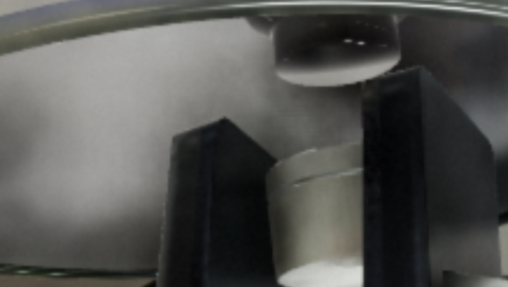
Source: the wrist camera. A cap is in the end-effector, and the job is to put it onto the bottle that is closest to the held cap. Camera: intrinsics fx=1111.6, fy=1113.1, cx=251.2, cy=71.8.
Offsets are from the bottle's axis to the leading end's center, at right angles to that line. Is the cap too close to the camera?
No.
